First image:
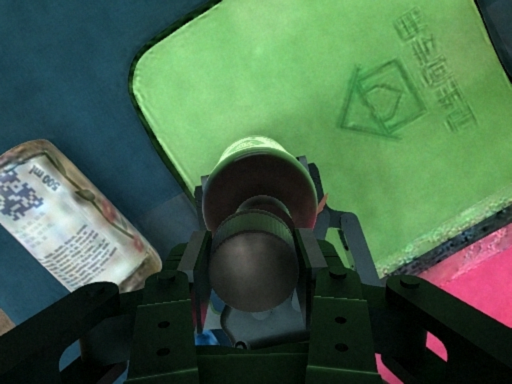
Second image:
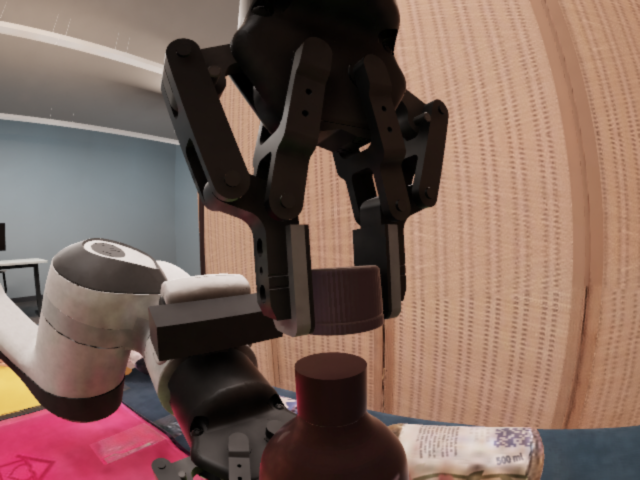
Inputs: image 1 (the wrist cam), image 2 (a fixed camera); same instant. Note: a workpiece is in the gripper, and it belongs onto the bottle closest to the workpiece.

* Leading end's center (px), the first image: (253, 247)
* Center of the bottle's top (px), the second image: (330, 364)
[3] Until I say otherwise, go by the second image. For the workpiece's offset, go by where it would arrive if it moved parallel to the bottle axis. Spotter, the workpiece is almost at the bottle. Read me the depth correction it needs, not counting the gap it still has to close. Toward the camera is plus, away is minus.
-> +3.0 mm
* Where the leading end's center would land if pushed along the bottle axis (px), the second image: (341, 361)
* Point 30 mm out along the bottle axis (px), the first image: (268, 259)
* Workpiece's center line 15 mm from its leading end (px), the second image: (338, 288)
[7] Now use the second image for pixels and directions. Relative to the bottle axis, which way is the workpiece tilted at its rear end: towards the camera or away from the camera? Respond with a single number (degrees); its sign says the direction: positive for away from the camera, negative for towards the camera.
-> 5.4
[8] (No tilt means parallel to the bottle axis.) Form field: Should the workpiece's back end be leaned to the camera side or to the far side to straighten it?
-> The back end should be leaned 5.4° to the camera side.
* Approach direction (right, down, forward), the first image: [-0.02, -0.18, 0.98]
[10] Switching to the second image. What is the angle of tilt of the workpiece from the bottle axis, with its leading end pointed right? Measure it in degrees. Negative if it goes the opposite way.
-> 2.6
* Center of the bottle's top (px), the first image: (264, 235)
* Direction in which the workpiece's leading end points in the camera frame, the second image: [0.07, 1.00, -0.07]
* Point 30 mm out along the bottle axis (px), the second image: (329, 288)
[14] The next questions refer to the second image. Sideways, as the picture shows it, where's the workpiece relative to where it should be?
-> Too far right
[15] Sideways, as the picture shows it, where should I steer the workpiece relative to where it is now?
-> Further left
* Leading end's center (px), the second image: (341, 327)
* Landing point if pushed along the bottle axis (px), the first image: (252, 236)
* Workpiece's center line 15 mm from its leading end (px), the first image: (253, 264)
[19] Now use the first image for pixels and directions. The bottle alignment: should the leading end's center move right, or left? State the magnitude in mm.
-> 5.2 mm right
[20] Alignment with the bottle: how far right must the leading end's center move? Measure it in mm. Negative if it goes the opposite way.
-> 5.2
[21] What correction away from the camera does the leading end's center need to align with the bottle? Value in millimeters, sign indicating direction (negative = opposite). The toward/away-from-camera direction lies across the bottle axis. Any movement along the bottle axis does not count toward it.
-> 0.0
